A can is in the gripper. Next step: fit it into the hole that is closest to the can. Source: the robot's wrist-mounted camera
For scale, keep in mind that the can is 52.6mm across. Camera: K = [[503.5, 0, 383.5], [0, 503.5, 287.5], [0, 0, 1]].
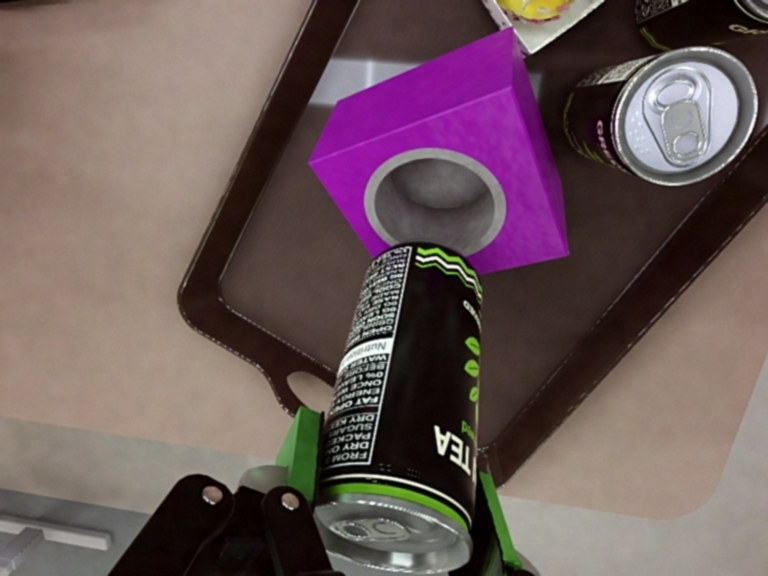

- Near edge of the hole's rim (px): (441, 158)
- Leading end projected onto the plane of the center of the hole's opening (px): (429, 243)

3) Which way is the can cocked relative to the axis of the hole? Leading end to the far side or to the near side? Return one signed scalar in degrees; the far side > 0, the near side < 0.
+4

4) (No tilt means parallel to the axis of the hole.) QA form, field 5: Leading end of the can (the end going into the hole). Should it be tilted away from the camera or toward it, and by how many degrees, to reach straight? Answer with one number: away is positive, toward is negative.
-4°
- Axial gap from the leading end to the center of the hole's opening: 21 mm

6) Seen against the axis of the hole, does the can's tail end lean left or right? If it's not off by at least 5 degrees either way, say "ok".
ok
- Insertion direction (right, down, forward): [0.17, -0.74, 0.65]
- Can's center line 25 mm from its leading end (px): (418, 312)
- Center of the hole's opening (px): (433, 210)

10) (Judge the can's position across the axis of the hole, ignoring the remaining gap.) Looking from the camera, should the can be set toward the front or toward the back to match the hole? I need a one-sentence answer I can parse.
It should be set toward the front.

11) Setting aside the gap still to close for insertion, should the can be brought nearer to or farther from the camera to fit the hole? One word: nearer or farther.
nearer
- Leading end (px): (424, 273)
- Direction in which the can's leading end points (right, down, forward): [0.16, -0.69, 0.71]
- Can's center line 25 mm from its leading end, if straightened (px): (417, 315)
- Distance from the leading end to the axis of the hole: 21 mm
